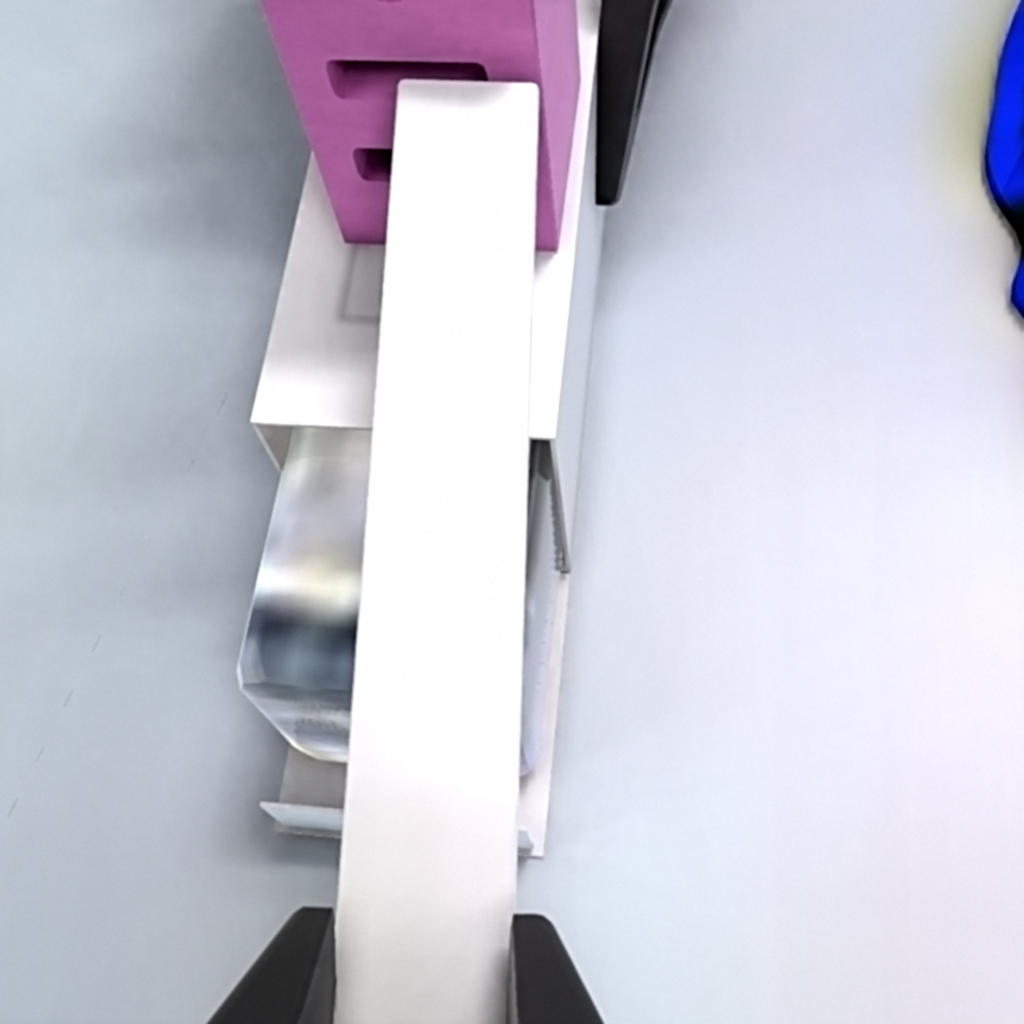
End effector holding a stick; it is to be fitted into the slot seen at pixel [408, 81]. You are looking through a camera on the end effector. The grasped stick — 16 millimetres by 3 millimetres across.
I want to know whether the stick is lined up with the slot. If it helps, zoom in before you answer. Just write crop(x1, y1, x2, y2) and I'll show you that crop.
crop(130, 0, 740, 610)
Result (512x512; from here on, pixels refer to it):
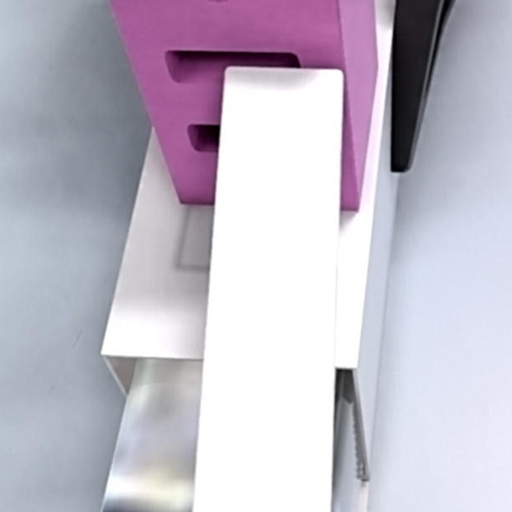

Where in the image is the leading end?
(284, 74)

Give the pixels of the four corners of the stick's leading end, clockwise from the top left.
(224, 64), (343, 68), (342, 82), (226, 79)

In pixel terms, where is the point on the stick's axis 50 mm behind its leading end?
(266, 418)

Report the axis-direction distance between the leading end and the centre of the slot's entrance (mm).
3.7 mm

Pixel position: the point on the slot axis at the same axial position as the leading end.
(229, 88)

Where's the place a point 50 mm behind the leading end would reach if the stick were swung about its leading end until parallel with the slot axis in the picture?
(224, 399)

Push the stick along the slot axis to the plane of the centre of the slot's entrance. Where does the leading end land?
(288, 53)

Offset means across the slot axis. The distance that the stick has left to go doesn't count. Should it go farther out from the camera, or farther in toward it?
Farther out from the camera, 5.2 mm.

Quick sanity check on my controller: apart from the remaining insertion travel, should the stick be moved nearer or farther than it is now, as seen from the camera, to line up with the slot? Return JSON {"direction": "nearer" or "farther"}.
{"direction": "farther"}

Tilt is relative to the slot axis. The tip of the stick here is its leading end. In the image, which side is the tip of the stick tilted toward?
Left

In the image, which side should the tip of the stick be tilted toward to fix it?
Right

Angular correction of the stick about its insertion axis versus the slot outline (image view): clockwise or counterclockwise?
counterclockwise

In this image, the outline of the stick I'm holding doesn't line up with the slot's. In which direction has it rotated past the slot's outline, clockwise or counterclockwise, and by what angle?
Clockwise, 6°.

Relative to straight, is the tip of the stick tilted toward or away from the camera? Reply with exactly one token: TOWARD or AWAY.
TOWARD
